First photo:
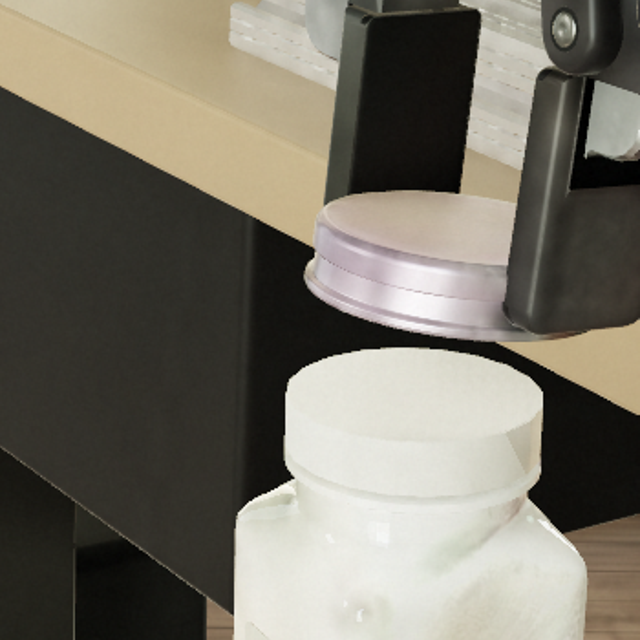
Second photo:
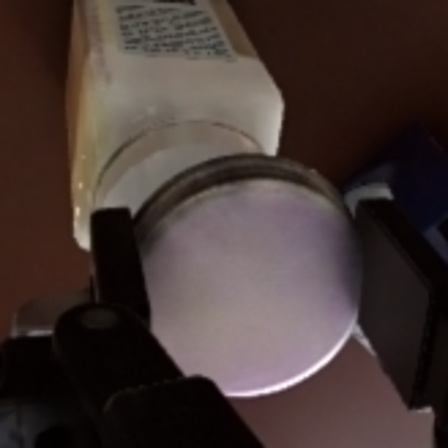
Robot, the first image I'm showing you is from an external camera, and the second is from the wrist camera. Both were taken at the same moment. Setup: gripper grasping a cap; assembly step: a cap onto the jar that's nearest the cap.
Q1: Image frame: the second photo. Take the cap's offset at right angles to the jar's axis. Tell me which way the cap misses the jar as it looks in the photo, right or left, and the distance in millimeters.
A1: Right, 6.0 millimeters
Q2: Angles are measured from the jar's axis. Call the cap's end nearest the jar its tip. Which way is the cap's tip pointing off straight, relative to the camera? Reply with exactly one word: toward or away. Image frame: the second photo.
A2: away
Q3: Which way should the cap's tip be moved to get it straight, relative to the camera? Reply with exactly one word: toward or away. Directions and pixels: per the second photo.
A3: toward
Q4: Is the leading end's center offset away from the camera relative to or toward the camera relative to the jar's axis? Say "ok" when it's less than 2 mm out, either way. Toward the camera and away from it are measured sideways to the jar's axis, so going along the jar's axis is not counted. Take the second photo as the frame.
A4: ok
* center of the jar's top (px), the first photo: (414, 392)
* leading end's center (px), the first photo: (453, 297)
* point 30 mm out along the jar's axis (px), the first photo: (422, 203)
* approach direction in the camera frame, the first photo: [0.01, 0.92, 0.38]
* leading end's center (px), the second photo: (239, 267)
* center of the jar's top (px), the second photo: (194, 232)
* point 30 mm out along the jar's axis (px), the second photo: (220, 323)
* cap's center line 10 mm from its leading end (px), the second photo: (249, 294)
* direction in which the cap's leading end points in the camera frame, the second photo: [-0.01, -0.33, 0.94]
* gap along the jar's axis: 16.6 mm
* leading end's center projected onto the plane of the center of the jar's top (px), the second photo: (223, 220)
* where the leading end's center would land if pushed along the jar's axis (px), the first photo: (448, 402)
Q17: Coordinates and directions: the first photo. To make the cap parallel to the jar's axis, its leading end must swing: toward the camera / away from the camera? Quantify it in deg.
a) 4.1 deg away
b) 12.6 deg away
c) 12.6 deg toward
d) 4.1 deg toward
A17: a
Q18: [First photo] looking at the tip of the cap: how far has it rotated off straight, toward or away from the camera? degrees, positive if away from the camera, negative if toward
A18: -4.1°
